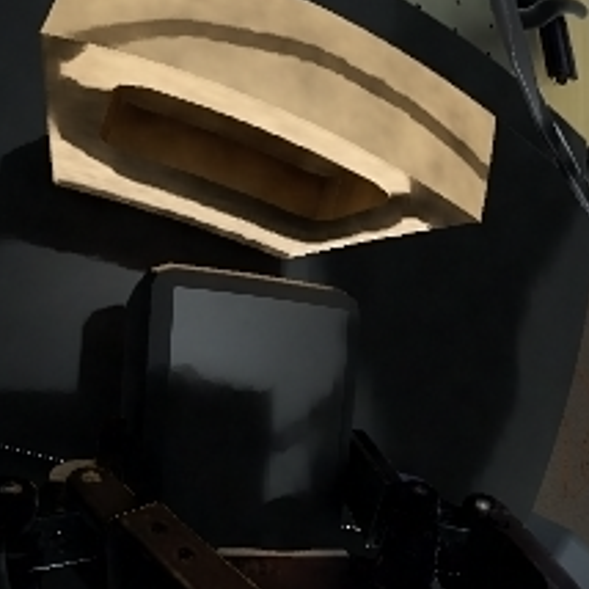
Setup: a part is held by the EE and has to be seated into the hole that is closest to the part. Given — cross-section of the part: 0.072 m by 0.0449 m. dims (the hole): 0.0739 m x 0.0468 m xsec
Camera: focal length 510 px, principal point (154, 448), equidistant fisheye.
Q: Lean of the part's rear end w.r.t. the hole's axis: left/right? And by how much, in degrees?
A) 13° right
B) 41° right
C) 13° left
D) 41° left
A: A
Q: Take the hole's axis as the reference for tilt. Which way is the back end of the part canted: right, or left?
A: It's canted right.
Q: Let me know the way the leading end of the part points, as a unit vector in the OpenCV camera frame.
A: [0.06, -0.99, -0.14]
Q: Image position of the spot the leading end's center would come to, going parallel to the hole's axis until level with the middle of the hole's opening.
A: (262, 212)
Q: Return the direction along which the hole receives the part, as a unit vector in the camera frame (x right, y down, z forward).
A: [0.28, -0.94, -0.20]
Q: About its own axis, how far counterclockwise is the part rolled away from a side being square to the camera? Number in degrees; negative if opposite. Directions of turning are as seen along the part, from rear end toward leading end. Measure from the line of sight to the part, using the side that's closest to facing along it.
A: -20
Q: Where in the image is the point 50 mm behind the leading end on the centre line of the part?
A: (232, 431)
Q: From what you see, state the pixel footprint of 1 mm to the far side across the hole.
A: 1.4
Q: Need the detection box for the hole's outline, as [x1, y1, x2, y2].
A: [97, 76, 403, 224]
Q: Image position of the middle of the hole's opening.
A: (238, 160)
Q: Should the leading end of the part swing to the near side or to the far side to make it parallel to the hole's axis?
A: Near side
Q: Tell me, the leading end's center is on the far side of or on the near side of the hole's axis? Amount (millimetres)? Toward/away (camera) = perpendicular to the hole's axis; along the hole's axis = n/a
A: Far side, 39.9 mm
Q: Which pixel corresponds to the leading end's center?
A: (242, 282)
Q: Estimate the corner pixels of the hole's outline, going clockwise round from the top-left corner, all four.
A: (110, 76), (403, 198), (318, 224), (97, 144)
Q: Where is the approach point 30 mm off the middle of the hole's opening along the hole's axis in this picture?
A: (207, 263)
